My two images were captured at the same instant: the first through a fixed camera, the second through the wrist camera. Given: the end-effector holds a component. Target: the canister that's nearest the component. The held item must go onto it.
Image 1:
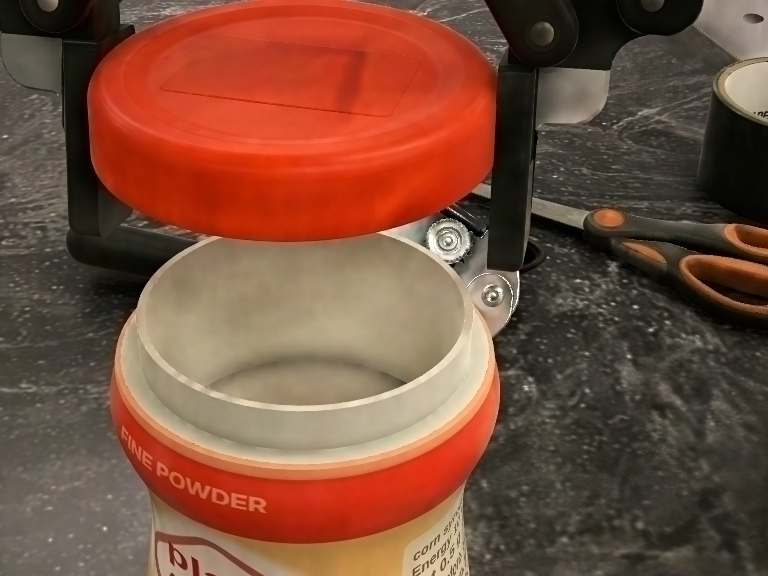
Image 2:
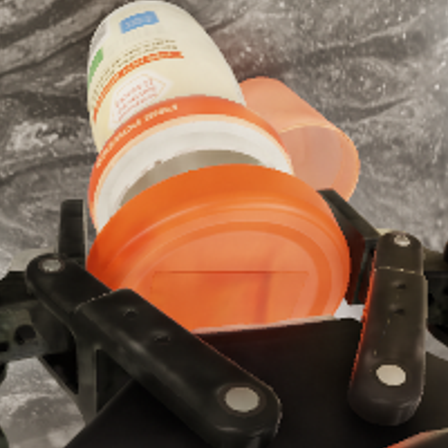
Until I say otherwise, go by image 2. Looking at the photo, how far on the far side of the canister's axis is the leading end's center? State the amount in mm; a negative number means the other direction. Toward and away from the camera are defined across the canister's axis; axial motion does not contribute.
-8
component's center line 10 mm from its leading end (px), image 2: (222, 299)
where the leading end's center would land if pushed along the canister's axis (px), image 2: (195, 209)
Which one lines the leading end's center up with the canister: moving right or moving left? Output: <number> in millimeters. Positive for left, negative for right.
-1
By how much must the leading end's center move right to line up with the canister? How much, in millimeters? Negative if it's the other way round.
+1
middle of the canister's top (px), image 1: (305, 304)
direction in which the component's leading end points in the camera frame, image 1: [-0.01, 0.84, 0.54]
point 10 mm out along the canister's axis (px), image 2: (208, 245)
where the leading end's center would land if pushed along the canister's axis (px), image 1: (297, 281)
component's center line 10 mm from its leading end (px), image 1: (294, 88)
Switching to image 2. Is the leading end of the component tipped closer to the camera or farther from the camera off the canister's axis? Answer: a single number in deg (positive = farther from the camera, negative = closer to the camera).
+1
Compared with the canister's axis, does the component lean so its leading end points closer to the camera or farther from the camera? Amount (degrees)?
1° farther
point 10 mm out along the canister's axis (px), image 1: (305, 260)
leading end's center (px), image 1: (295, 139)
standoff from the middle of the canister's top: 31 mm
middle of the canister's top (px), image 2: (202, 226)
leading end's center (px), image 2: (215, 274)
